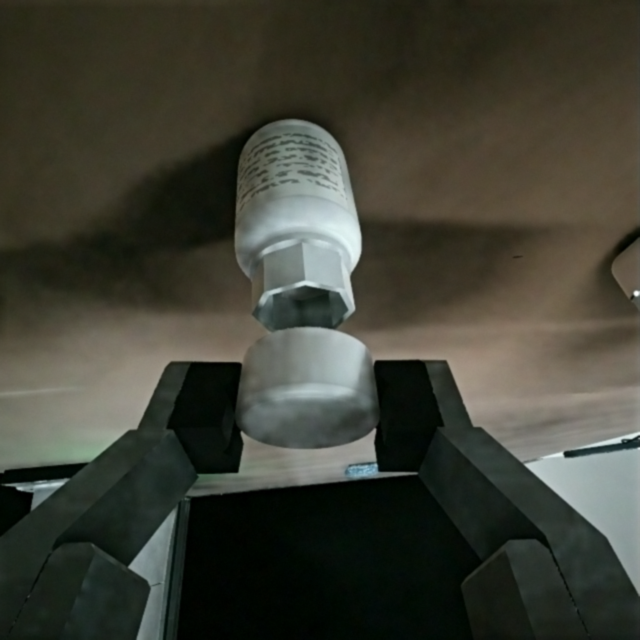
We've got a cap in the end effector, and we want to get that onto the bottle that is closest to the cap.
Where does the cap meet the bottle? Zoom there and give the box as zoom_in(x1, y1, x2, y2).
zoom_in(200, 250, 420, 470)
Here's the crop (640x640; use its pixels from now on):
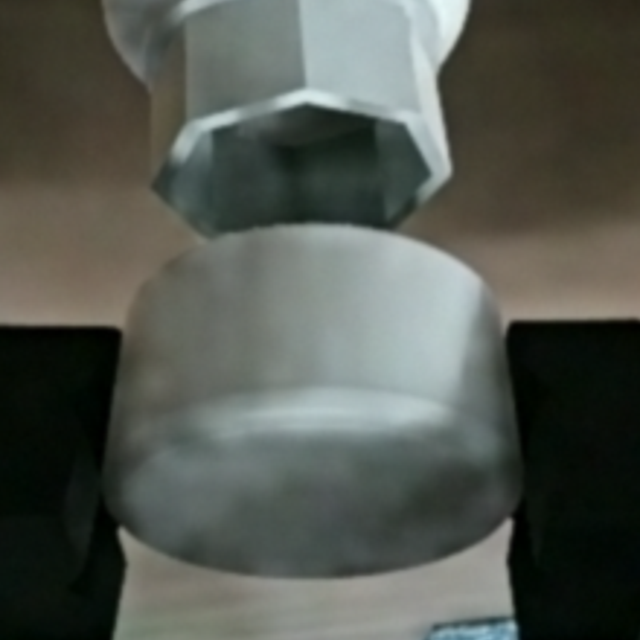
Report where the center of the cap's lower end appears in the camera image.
(314, 337)
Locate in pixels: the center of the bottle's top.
(303, 181)
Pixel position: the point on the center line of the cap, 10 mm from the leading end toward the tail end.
(314, 455)
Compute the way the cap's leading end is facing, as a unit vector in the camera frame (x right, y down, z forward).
[-0.02, -0.77, 0.64]
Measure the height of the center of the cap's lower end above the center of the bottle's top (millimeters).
11.7
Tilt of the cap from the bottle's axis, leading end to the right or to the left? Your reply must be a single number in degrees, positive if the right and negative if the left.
+4
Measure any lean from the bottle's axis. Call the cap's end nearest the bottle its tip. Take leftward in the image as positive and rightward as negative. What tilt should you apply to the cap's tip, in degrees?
4°
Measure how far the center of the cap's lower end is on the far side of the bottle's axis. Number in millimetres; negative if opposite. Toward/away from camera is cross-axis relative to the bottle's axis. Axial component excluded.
+4.7
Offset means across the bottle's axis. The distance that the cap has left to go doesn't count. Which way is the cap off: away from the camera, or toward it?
away
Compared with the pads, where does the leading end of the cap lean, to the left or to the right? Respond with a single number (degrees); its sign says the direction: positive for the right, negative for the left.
-1
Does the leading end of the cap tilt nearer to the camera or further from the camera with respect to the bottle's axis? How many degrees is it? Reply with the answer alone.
10 degrees further
